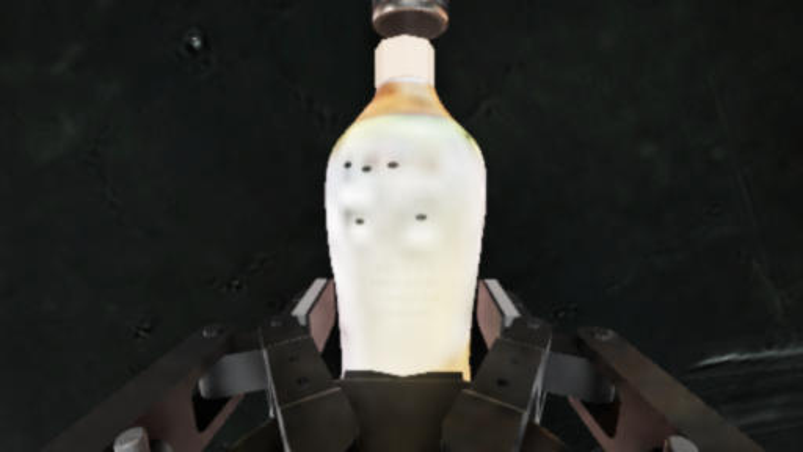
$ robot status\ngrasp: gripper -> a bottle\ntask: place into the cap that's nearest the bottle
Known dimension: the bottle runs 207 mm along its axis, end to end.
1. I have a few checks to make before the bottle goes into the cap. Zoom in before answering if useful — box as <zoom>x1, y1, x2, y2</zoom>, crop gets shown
<zoom>280, 0, 560, 280</zoom>
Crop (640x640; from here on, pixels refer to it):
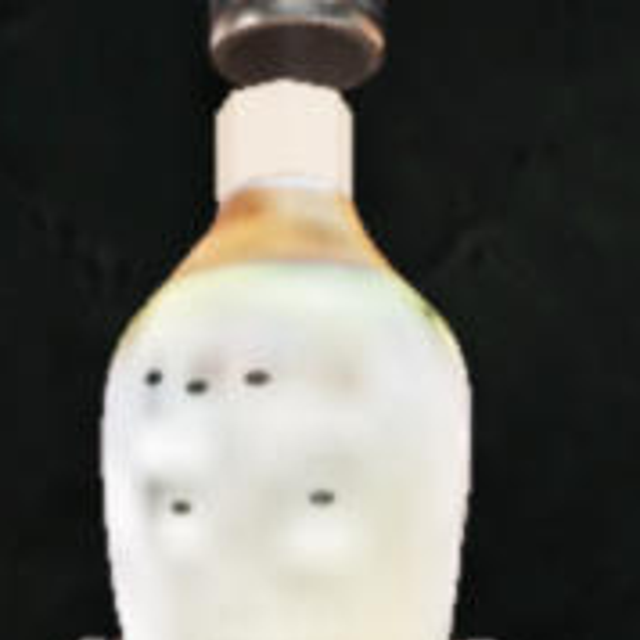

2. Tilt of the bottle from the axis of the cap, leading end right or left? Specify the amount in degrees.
Left, 1.3°

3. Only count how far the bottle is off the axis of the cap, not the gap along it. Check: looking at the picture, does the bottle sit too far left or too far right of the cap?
Too far left

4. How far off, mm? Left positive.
2.1 mm

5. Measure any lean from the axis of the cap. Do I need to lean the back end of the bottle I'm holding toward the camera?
No.

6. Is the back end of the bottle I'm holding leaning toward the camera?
Yes.

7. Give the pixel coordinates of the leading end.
(284, 114)

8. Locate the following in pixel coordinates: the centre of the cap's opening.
(296, 60)

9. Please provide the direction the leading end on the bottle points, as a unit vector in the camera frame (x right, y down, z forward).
[0.00, -1.00, -0.06]

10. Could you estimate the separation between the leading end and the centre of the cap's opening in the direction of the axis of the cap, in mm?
8.4 mm

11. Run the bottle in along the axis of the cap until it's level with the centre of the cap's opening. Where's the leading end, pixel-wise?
(285, 66)

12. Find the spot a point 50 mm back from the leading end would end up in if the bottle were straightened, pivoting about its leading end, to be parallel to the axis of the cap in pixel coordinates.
(279, 387)
